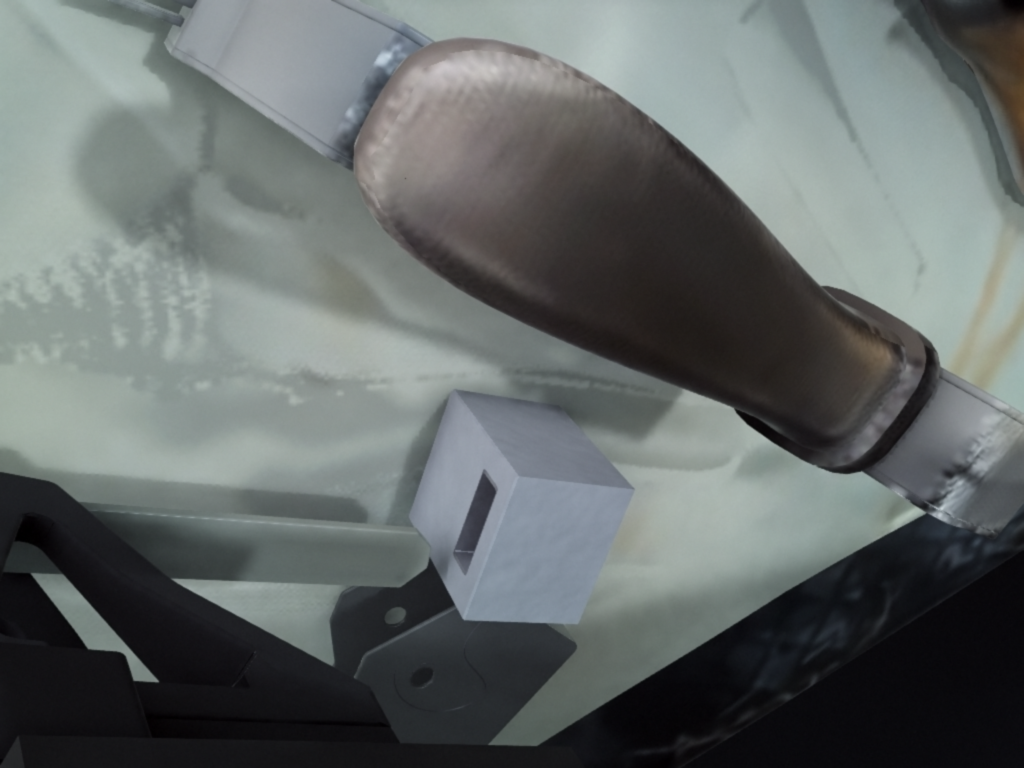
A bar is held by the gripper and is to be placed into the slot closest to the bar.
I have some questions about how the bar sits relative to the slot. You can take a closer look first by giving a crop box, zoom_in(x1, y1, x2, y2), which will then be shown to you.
zoom_in(140, 338, 570, 768)
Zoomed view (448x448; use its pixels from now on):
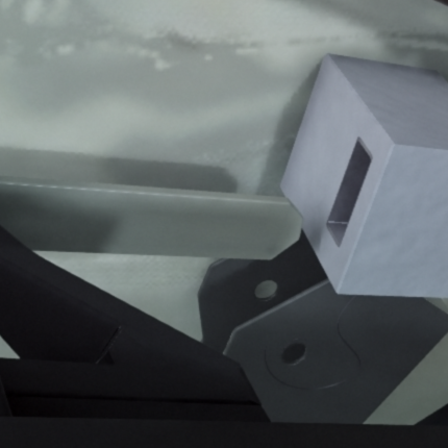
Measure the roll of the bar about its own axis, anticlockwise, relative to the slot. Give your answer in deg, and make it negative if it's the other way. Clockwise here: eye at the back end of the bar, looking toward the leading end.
-4.4
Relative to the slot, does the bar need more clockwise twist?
No.
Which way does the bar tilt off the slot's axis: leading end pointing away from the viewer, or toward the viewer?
away
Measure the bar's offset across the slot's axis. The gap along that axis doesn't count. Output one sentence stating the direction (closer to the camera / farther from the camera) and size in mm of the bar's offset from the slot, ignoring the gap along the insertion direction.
The bar is 9.3 mm farther from the camera.
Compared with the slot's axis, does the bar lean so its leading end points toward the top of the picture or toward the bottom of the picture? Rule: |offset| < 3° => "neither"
neither
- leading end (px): (300, 229)
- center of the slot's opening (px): (348, 192)
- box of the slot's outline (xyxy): [327, 139, 371, 244]
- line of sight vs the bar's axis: 63.2°
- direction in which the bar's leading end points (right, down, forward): [0.85, 0.14, 0.50]
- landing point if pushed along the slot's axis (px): (325, 230)
